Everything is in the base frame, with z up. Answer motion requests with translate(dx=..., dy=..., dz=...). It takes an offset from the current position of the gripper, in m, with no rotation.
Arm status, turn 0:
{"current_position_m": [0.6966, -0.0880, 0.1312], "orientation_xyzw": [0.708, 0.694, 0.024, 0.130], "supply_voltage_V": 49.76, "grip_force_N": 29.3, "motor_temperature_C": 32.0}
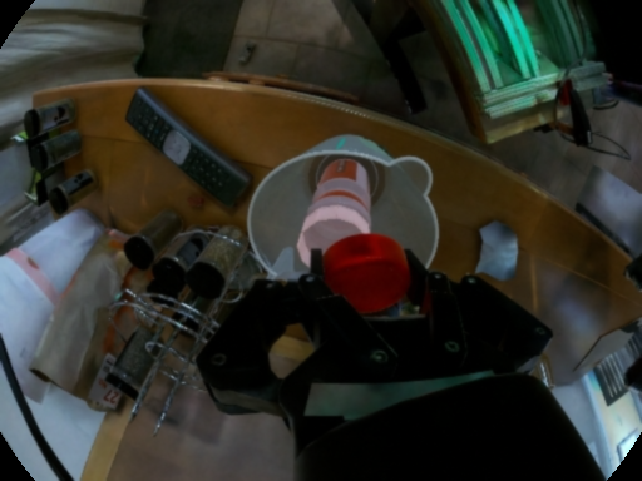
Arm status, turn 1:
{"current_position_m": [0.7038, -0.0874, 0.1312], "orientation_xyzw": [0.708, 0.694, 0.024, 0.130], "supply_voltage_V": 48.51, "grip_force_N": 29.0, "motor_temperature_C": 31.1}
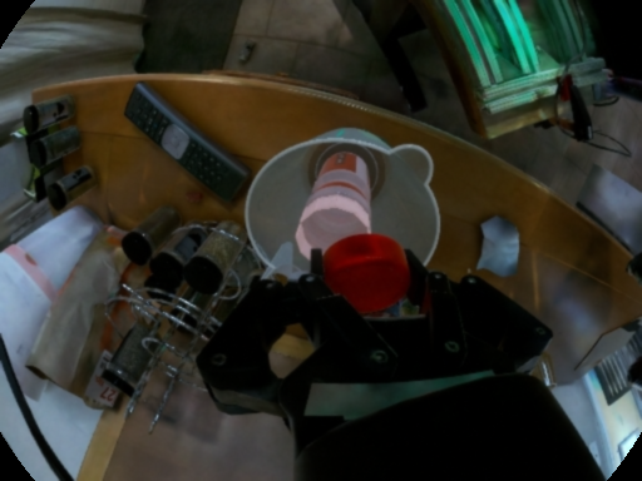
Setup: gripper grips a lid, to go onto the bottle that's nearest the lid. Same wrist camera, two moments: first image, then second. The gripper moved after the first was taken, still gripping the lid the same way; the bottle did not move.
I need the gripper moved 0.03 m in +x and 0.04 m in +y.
translate(dx=0.0300, dy=0.0400, dz=0.0000)

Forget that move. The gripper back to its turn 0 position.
translate(dx=-0.0072, dy=-0.0006, dz=0.0000)

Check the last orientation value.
[0.708, 0.694, 0.024, 0.130]
